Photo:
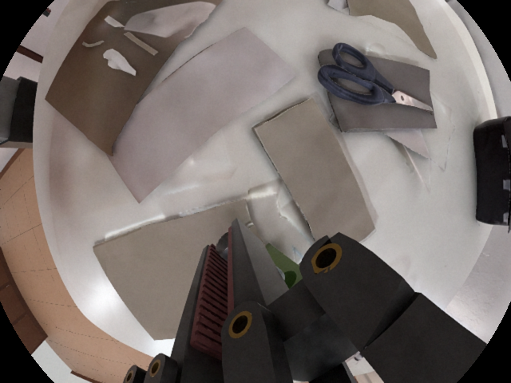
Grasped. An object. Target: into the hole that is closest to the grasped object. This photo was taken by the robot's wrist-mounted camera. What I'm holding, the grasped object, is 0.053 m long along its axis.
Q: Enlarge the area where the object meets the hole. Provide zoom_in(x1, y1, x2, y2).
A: zoom_in(220, 240, 320, 340)
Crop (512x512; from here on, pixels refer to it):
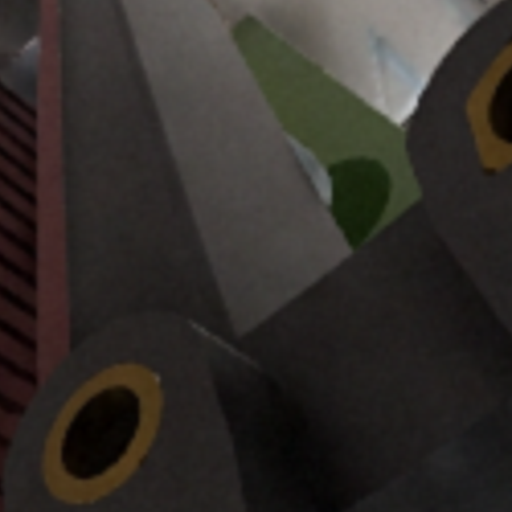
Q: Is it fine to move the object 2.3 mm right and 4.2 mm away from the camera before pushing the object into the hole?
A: No. That move goes the wrong way. Swing the object's tail end 8 degrees right and 15 degrees away from the camera, pivoting on its leading end. Shift the object 2.3 mm right and 4.2 mm toward the camera. Then guide it straight in.
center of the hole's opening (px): (323, 217)
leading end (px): (291, 206)
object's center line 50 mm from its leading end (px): (38, 24)
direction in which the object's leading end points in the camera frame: [0.62, 0.66, 0.42]
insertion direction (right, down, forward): [0.61, 0.78, 0.15]
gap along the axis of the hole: 2.2 mm
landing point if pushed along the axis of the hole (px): (300, 215)
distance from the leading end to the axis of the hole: 4.8 mm
